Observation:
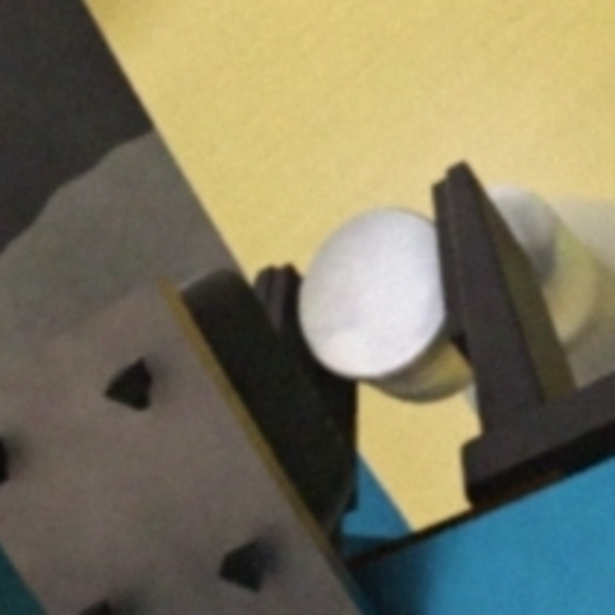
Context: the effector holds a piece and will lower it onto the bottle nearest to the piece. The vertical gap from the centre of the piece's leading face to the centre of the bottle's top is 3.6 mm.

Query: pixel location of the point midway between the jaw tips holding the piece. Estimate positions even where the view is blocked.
(392, 268)
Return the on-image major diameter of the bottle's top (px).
149 px
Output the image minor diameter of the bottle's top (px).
131 px
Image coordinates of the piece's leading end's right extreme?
(506, 318)
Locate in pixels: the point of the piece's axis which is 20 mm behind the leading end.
(379, 293)
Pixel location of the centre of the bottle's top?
(493, 253)
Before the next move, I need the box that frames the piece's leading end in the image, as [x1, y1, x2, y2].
[359, 250, 506, 405]
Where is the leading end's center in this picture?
(430, 326)
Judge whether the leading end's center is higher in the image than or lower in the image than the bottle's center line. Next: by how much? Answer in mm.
Lower, 14 mm
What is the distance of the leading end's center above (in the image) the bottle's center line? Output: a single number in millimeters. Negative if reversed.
-14
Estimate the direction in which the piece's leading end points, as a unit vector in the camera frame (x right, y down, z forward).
[0.37, 0.33, 0.87]
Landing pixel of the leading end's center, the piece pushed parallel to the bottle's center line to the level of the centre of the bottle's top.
(438, 330)
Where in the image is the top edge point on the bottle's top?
(493, 184)
